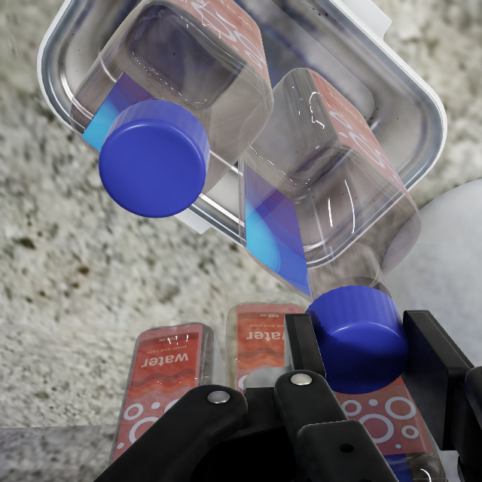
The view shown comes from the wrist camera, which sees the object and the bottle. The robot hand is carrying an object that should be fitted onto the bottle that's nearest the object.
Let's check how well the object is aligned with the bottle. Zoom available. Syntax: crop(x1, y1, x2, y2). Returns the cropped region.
crop(250, 210, 440, 400)
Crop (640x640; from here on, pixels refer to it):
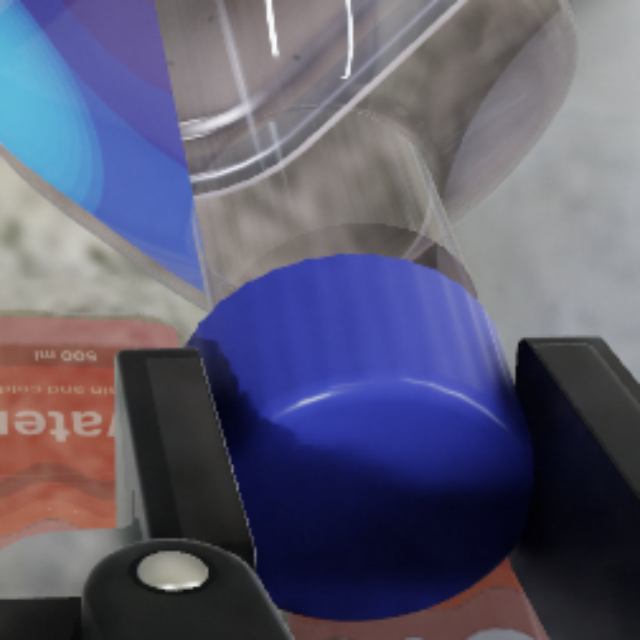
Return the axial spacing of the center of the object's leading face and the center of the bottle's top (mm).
6.6 mm
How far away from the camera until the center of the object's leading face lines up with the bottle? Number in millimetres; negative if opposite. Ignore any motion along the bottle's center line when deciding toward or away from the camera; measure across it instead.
-0.3
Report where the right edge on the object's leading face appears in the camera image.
(501, 344)
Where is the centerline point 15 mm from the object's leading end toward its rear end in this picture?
(366, 498)
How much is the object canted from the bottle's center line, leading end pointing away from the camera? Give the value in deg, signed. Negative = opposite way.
-2
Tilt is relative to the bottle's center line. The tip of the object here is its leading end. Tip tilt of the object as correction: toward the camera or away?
As correction, the tip should be tilted 2° away from the camera.
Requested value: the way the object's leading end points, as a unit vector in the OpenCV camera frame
[0.00, -0.55, 0.84]
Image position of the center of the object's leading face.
(337, 383)
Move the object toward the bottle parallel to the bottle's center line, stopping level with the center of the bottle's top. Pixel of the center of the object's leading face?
(325, 339)
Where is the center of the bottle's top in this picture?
(346, 331)
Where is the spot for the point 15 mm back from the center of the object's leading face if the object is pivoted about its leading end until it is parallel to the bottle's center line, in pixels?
(367, 493)
